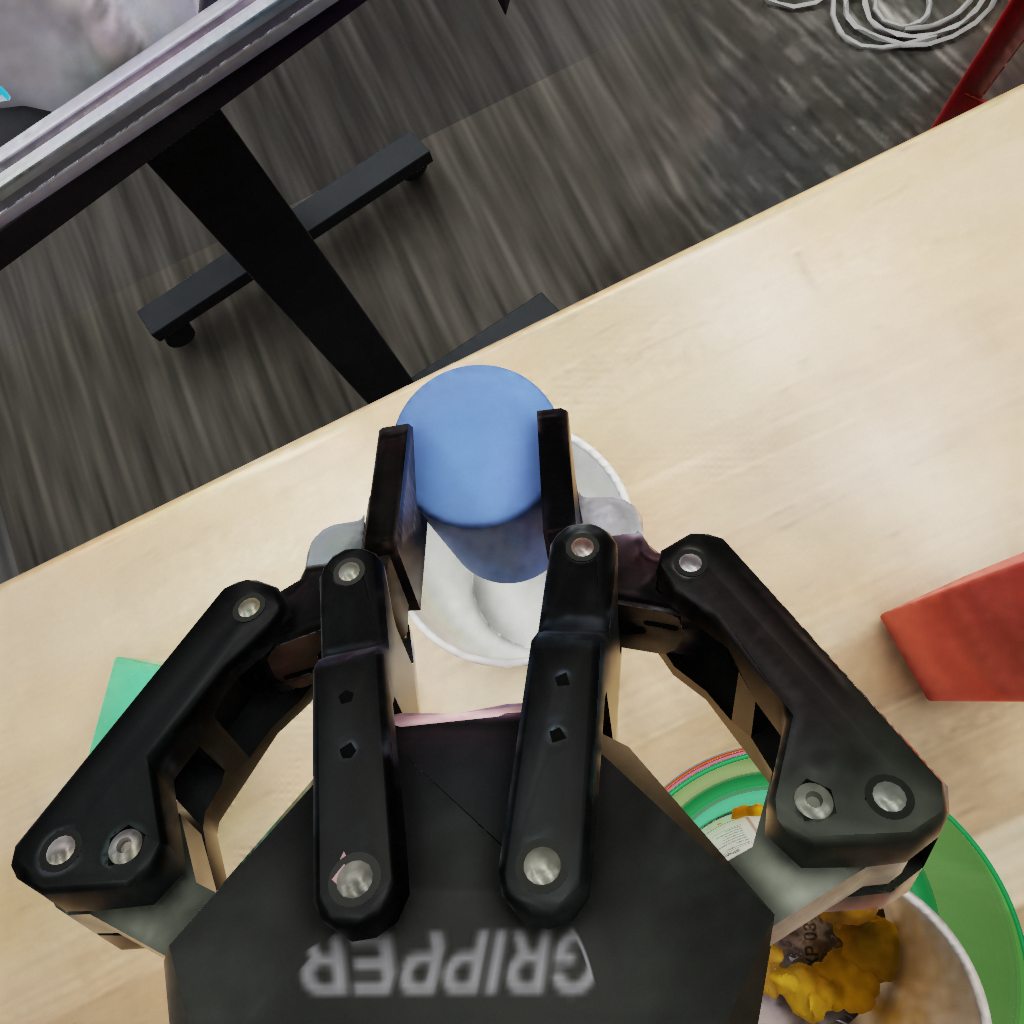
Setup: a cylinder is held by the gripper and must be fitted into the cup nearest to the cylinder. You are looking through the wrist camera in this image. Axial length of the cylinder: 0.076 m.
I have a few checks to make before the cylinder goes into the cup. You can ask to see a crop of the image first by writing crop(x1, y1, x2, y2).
crop(310, 300, 720, 710)
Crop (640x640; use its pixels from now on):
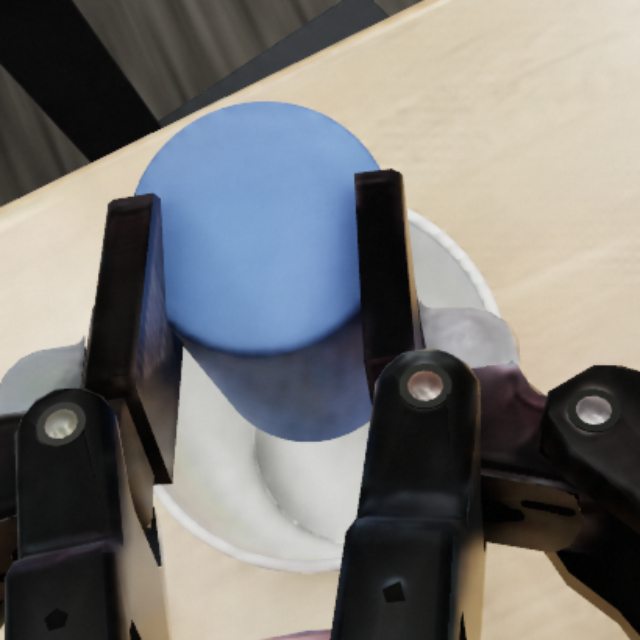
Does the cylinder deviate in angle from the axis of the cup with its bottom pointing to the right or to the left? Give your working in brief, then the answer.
Bottom at [310, 347]
50 mm back along its center line: [280, 275]
If it were straight, that would be at [262, 282]
The difference has a component of 17.3 px to the right
At about 6.14 px/mm, that's 17.3 / 6.14 = 2.8 mm
Its tail end leans asin(2.8 / 50) = 3° that way, so its bottom points to the left
=> left
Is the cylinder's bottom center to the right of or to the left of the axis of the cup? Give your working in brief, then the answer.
Bottom at [310, 347], cup at [311, 374]
Gap along the axis ≈ 7.0 mm
Pushed straight in, it lands at [315, 354]
Its miss has a component of 4.5 px to the right
Scale that way ≈ 4.9 px/mm
Offset = 4.5 / 4.9 = 0.9 mm
=> right
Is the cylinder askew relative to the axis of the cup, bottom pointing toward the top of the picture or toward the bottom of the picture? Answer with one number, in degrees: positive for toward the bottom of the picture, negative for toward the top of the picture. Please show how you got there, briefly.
Bottom at [310, 347]
50 mm back along its center line: [280, 275]
If it were straight, that would be at [262, 282]
The difference has a component of 5.6 px toward the top of the picture
At about 6.02 px/mm, that's 5.6 / 6.02 = 0.9 mm
Its tail end leans asin(0.9 / 50) = 1° that way, so its bottom points toward the bottom of the picture
=> 1
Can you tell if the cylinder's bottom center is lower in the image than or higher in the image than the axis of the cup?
higher
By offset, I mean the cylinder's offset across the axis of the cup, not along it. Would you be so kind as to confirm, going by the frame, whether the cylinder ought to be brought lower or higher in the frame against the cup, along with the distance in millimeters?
Lower, 4.1 mm
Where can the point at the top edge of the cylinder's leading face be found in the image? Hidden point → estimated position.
[310, 254]
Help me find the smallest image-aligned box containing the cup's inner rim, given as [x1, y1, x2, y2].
[133, 198, 497, 560]
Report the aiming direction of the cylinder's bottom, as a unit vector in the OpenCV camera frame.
[0.09, 0.24, 0.97]
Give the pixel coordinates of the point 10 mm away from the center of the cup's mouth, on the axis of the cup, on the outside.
[303, 364]
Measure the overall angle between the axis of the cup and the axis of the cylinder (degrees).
3°
